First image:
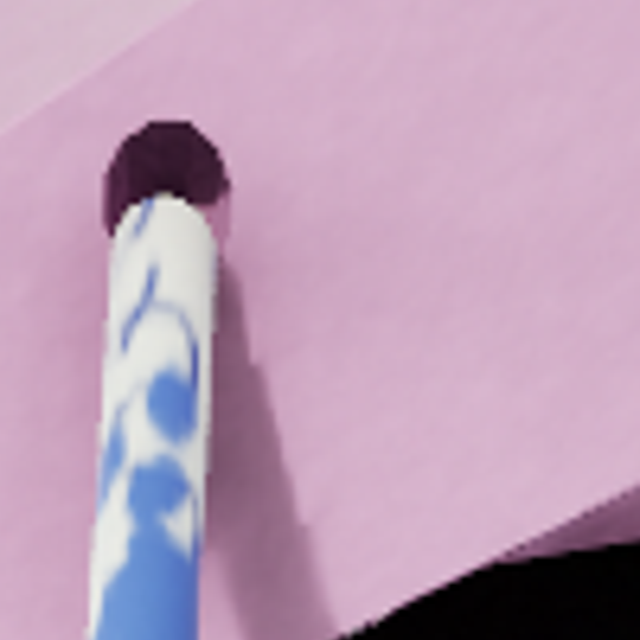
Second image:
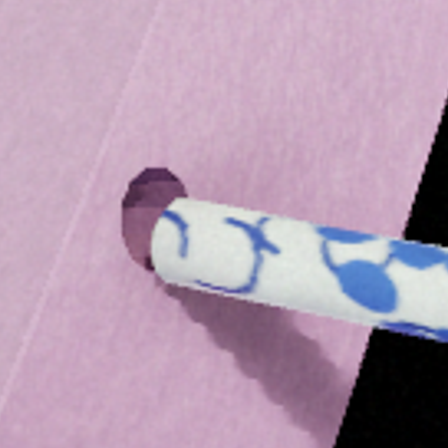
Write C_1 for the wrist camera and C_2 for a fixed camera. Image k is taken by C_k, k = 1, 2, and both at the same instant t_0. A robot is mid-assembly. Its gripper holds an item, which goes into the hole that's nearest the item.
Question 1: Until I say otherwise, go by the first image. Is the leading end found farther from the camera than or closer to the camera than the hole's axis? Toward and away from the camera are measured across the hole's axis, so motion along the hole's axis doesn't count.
Farther

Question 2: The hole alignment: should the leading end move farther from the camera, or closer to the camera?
Closer

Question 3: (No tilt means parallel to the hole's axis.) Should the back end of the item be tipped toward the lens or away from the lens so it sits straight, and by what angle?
Toward the lens, 13°

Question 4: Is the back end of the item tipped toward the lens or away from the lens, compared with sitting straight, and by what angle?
Away from the lens, 13°
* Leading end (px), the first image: [164, 246]
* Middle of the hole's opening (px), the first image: [167, 205]
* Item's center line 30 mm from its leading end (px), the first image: [144, 607]
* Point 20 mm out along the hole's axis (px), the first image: [155, 365]
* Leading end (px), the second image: [170, 238]
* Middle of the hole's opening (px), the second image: [156, 219]
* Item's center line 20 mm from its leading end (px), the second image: [371, 279]
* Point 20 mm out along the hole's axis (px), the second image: [342, 211]
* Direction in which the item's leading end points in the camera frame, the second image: [-0.86, -0.08, 0.50]
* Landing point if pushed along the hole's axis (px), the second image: [164, 239]
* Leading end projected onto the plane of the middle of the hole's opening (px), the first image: [165, 241]

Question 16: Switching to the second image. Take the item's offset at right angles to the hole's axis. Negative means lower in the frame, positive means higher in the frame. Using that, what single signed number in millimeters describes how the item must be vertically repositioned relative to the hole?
+1.7 mm

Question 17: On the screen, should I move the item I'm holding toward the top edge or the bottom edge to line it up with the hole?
top
